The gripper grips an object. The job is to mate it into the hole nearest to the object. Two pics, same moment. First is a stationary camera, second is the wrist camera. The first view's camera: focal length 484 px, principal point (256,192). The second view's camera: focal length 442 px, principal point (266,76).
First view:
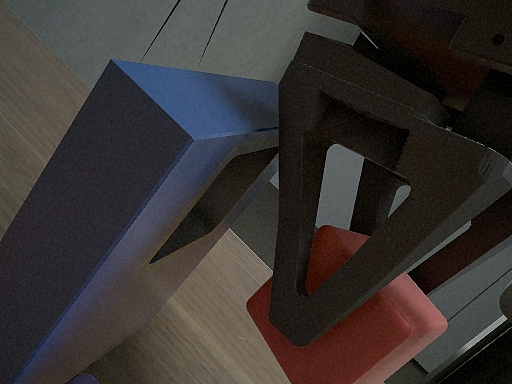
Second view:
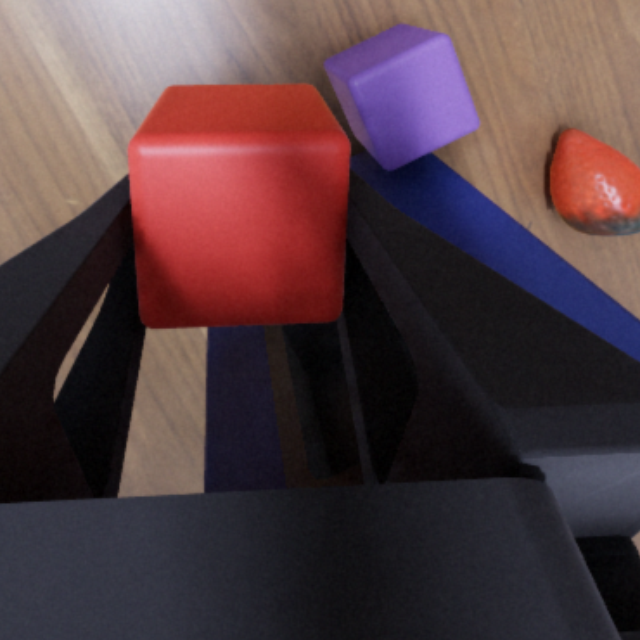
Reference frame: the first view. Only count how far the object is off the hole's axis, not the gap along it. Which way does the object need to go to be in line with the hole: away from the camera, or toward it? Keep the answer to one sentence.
It needs to go toward the camera.
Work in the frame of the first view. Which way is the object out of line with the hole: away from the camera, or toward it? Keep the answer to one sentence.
It is out of line away from the camera.
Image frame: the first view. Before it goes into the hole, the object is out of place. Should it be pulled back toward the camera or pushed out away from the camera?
Pulled back
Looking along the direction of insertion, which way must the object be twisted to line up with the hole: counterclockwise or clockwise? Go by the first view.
counterclockwise
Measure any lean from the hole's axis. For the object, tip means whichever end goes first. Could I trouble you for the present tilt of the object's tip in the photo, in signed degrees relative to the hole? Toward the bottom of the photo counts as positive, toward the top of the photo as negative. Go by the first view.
-10°
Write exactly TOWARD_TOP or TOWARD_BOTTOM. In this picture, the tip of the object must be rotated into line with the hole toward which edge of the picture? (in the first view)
TOWARD_BOTTOM
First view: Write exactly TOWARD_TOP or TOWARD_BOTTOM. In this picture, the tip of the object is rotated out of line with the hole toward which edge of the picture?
TOWARD_TOP
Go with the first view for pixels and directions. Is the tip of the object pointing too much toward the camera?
No
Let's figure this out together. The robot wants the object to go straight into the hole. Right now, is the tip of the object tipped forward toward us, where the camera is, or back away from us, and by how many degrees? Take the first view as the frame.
Back away from us, 23 degrees.
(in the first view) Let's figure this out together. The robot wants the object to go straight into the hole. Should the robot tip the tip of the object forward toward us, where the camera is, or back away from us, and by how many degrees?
Forward toward us, 23 degrees.
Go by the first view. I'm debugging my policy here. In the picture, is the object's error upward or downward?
Upward
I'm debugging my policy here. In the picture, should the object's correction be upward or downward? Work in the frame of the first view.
Downward
